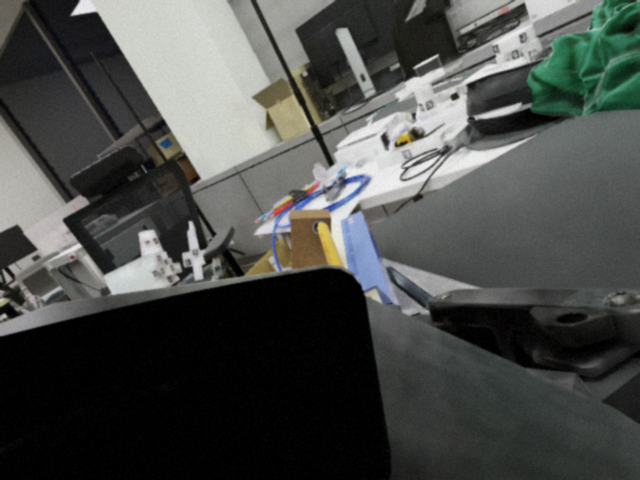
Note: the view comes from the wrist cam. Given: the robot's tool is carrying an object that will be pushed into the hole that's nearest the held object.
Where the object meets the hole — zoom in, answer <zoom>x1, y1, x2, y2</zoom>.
<zoom>270, 160, 370, 260</zoom>
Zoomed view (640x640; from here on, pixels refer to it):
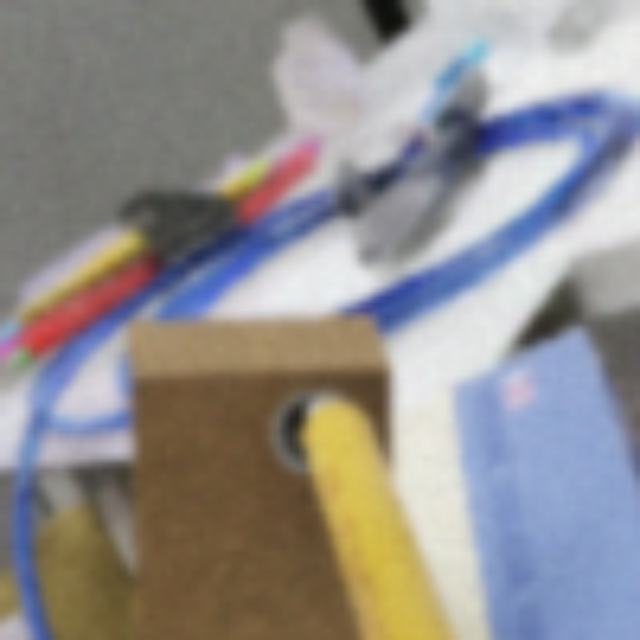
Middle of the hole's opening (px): (316,432)
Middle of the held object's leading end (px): (328,410)
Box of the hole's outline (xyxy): [280, 397, 352, 467]
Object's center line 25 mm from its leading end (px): (347,465)
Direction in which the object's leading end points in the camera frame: [-0.08, -0.27, 0.96]
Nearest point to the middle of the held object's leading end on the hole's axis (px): (318,439)
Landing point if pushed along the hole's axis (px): (326,403)
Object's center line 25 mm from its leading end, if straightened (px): (346,471)

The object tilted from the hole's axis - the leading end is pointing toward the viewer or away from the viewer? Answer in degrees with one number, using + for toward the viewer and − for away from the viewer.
-1

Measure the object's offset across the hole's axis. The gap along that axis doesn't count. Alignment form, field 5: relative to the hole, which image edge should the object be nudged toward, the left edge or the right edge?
Left edge

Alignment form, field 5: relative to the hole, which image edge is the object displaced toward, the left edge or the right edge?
Right edge

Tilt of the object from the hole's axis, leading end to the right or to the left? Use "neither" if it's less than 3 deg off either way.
neither

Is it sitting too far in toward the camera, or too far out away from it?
Too far in toward the camera

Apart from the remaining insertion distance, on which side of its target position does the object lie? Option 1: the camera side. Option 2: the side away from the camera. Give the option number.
1
